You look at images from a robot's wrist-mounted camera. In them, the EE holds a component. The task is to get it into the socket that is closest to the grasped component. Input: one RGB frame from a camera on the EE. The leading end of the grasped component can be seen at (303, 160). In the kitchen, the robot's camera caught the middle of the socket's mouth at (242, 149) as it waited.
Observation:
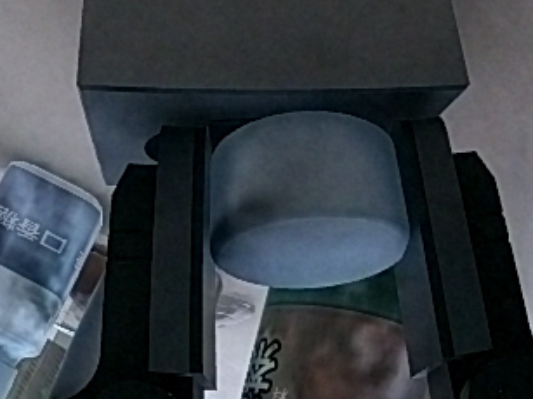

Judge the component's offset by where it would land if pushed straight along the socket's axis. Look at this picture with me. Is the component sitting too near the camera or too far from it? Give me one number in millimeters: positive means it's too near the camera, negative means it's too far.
+6.9 mm

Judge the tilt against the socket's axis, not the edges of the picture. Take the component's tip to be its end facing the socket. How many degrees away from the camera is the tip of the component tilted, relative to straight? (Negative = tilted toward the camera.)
15.0°

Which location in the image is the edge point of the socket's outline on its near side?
(235, 118)

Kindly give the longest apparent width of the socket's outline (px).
196 px

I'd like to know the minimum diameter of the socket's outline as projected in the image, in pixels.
56 px

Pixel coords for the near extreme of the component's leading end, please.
(303, 108)

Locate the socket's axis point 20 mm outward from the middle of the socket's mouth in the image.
(250, 264)

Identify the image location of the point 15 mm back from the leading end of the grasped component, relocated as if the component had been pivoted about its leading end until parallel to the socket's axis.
(313, 251)

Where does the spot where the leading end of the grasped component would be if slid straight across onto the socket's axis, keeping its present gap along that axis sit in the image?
(244, 174)

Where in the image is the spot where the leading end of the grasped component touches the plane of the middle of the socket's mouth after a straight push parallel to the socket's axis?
(301, 134)

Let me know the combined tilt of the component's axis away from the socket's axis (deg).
15.1°
